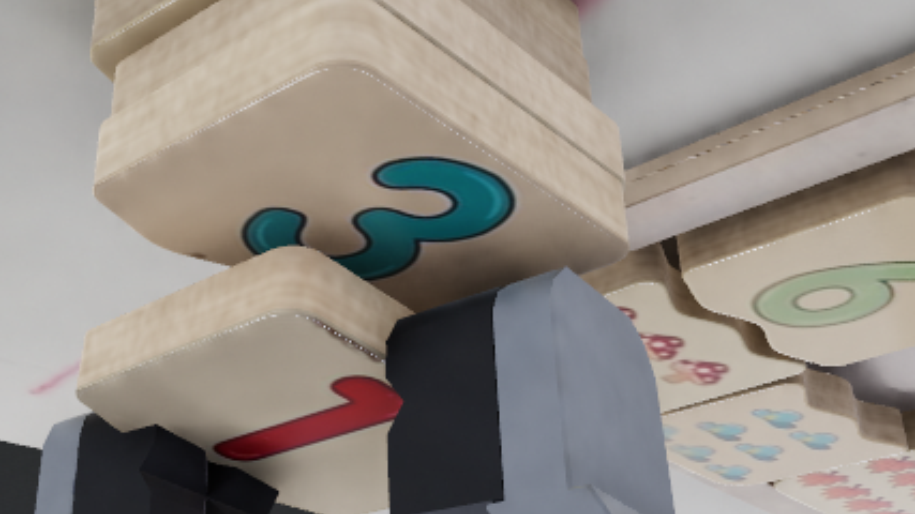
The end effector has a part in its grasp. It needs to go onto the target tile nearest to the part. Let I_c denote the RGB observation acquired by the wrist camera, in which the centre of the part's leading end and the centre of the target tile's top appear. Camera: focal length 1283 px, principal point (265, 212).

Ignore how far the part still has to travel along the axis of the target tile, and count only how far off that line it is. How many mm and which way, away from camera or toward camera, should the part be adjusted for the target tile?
20.0 mm toward the camera.
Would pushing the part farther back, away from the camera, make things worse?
Yes
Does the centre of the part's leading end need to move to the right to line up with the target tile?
Yes
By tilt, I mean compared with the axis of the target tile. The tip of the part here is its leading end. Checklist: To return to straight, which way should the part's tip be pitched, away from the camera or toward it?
The tip should be pitched 4.0° toward the camera.
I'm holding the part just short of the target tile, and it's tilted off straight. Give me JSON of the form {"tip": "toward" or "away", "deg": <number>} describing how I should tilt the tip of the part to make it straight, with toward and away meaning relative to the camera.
{"tip": "toward", "deg": 4.0}
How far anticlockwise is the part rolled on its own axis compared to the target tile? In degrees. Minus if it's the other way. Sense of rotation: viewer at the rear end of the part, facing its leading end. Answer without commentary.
-1.0
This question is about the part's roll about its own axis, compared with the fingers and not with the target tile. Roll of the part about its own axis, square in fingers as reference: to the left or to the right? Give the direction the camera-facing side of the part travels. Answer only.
Left
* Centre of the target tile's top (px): (360, 229)
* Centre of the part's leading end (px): (314, 372)
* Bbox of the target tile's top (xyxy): [104, 69, 624, 335]
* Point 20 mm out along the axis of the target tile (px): (362, 483)
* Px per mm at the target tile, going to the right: 13.0
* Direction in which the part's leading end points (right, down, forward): [0.07, -0.83, 0.55]
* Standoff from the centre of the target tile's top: 3.6 mm
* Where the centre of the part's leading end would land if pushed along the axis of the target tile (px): (314, 336)
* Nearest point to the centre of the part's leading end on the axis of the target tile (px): (360, 271)
